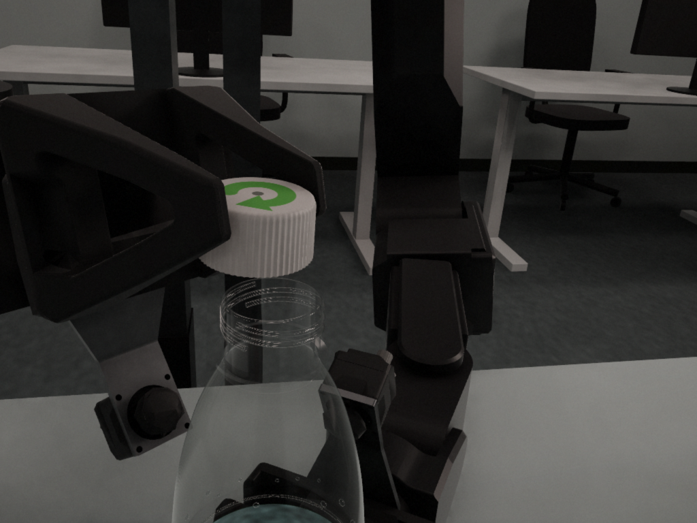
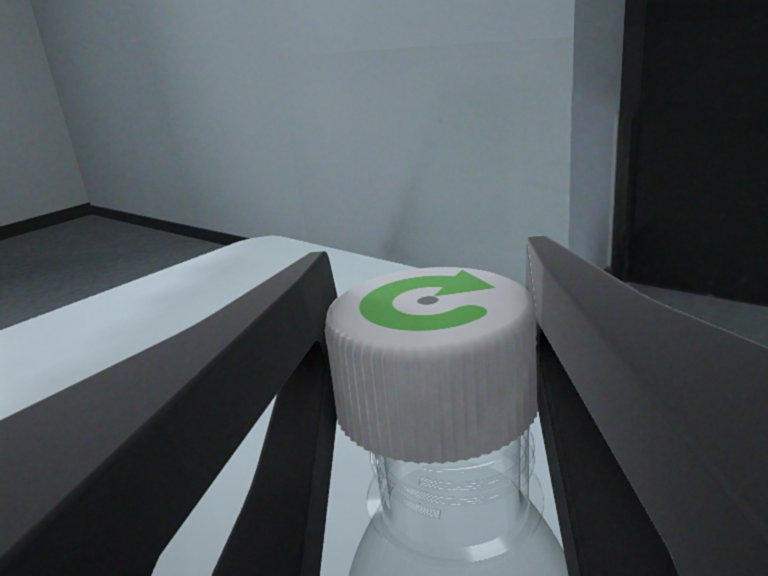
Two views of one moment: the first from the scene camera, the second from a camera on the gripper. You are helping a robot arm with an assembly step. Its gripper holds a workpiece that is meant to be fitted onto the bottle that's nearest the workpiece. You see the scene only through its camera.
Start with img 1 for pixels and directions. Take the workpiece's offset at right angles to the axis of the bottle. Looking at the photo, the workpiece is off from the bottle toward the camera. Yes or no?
No
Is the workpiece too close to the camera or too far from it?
Too far
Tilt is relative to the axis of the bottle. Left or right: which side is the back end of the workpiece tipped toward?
Right
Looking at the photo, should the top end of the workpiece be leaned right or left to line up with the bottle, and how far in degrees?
Left, 1.5°
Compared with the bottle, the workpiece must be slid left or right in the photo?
Right
